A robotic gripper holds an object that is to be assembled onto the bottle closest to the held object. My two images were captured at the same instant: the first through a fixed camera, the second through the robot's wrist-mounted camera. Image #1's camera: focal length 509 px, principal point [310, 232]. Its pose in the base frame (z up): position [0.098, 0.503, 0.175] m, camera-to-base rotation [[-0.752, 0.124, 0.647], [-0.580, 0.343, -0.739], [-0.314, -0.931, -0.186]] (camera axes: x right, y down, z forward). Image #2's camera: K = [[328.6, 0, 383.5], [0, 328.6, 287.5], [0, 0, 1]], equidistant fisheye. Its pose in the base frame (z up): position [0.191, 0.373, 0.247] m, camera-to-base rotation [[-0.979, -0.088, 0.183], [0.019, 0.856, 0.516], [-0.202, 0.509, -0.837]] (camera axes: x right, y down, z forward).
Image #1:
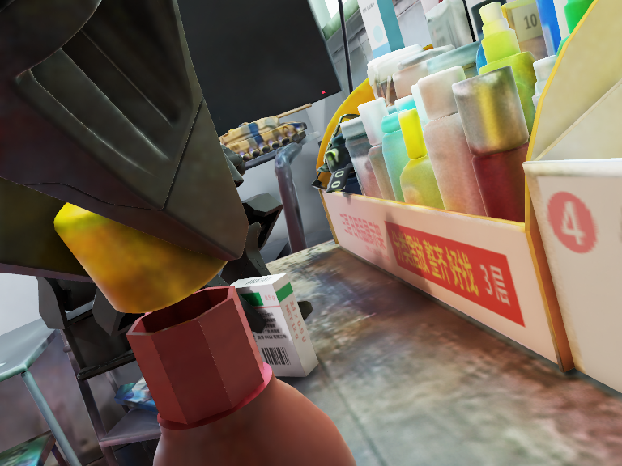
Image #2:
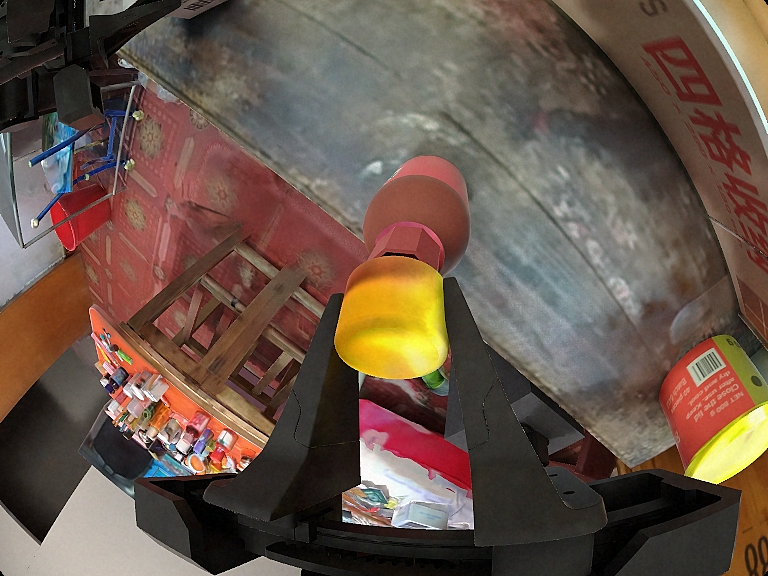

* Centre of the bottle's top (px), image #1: [182, 308]
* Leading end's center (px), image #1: [178, 271]
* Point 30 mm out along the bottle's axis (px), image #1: [137, 195]
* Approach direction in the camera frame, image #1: [0.31, 0.93, 0.19]
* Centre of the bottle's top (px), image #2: [399, 282]
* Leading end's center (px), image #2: [397, 289]
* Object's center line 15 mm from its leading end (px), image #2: [393, 324]
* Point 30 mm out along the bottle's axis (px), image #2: [382, 332]
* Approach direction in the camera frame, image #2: [0.20, -0.51, 0.84]
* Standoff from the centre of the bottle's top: 9.0 mm
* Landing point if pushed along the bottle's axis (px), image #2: [401, 276]
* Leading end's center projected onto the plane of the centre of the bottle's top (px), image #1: [191, 304]
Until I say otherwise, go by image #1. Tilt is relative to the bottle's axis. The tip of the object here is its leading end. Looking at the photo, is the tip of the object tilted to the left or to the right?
To the right.
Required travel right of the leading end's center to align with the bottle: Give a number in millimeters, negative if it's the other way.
-2.4
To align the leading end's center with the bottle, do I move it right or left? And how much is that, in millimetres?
Left, 2.4 mm
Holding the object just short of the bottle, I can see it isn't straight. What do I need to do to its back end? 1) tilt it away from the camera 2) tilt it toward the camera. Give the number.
1
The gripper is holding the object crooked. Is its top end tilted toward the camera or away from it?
toward
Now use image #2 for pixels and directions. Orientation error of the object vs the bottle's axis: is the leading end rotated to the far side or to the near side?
Near side
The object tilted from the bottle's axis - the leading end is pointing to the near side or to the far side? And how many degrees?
Near side, 14.1°
